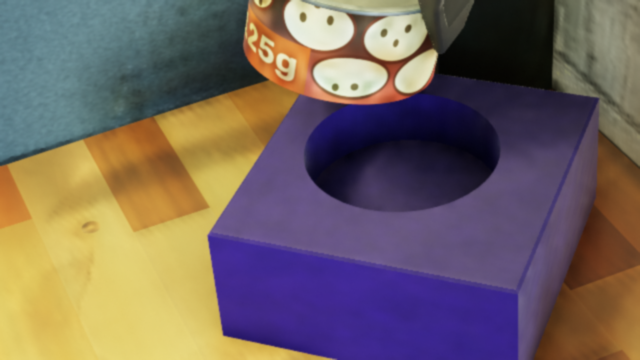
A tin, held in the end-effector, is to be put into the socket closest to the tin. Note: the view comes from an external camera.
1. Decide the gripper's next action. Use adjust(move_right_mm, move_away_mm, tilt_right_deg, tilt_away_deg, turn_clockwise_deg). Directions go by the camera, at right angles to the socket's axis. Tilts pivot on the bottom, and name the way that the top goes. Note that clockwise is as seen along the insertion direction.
adjust(17.9, -19.2, -13, -6, 0)

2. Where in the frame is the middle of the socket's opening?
x=401, y=149

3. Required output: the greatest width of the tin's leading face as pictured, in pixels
192 px

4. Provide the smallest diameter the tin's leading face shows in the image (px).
89 px

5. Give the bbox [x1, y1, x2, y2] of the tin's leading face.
[243, 11, 433, 104]

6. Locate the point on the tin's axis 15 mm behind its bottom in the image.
x=345, y=14

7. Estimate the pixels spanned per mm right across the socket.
3.1

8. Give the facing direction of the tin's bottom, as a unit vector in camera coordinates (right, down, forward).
[-0.14, 0.84, 0.53]

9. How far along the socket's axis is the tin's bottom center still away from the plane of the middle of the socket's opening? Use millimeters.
25.0 mm

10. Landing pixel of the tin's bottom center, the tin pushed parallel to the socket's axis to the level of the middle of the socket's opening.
x=344, y=119

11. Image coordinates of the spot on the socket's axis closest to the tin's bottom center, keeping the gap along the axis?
x=397, y=85
